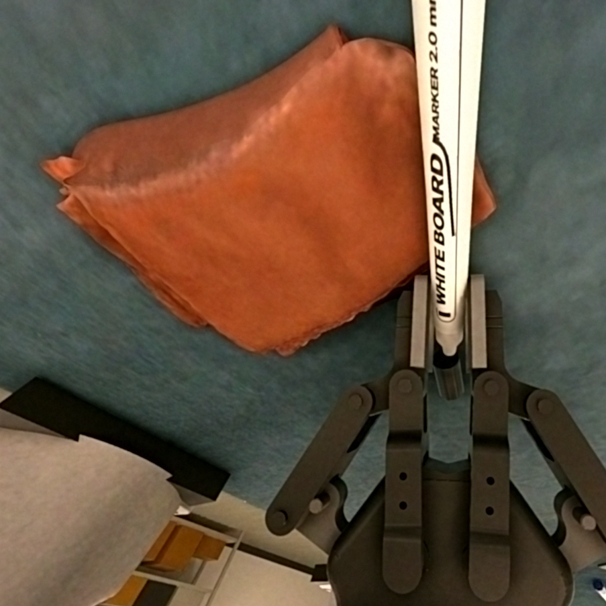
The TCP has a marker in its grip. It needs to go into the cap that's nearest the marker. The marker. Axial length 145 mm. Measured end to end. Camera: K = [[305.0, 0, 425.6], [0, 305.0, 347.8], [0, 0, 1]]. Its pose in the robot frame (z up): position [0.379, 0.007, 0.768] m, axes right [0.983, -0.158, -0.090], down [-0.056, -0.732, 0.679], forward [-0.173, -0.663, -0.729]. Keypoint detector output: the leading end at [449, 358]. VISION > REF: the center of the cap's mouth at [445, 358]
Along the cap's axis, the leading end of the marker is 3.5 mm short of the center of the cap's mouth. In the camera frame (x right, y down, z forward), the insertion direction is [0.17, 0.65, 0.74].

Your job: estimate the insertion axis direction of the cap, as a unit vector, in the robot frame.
[0.00, -0.99, -0.12]
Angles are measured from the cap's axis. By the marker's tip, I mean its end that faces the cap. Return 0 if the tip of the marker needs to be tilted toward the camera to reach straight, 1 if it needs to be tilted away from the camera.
0
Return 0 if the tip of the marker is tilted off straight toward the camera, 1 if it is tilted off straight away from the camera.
1
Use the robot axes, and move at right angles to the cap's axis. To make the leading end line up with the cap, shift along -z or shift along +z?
-z
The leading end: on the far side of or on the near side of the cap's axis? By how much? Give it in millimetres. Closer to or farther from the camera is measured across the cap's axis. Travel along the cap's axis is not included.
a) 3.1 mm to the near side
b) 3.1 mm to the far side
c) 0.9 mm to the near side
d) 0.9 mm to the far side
a
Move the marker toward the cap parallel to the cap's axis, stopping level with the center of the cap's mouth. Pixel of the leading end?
[450, 362]
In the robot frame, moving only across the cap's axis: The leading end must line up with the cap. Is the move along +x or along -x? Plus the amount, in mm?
2.7 mm -x
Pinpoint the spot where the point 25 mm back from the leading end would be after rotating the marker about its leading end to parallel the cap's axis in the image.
[443, 324]
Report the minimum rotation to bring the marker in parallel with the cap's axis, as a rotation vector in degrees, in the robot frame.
[-1, -1, 6]
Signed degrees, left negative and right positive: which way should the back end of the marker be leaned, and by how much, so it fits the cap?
-6°
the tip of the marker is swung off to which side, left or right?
left
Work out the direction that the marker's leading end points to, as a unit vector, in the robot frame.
[-0.11, -0.99, -0.13]
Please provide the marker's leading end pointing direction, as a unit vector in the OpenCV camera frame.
[0.06, 0.64, 0.77]
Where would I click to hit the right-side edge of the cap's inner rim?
[457, 356]
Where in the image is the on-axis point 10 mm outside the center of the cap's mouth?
[443, 346]
